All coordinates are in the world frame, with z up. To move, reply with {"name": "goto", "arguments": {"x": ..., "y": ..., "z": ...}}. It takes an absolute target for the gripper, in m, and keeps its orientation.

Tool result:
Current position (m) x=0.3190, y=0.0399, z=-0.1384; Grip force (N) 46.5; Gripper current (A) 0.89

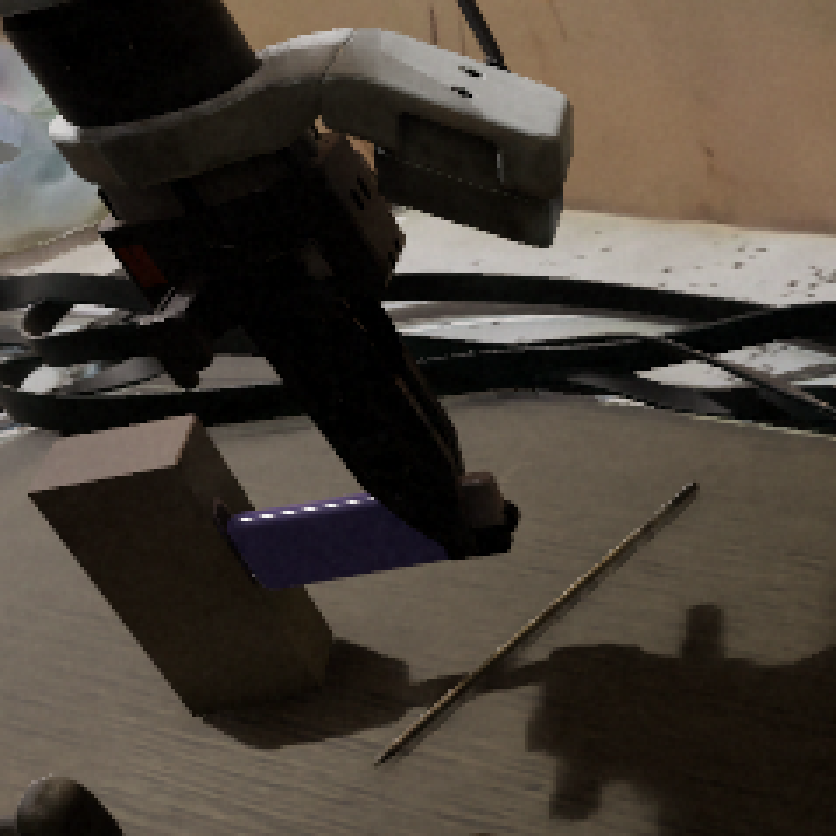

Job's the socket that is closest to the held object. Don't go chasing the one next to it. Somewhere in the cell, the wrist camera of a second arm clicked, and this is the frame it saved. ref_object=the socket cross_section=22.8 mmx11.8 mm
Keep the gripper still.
{"name": "goto", "arguments": {"x": 0.3190, "y": 0.0399, "z": -0.1384}}
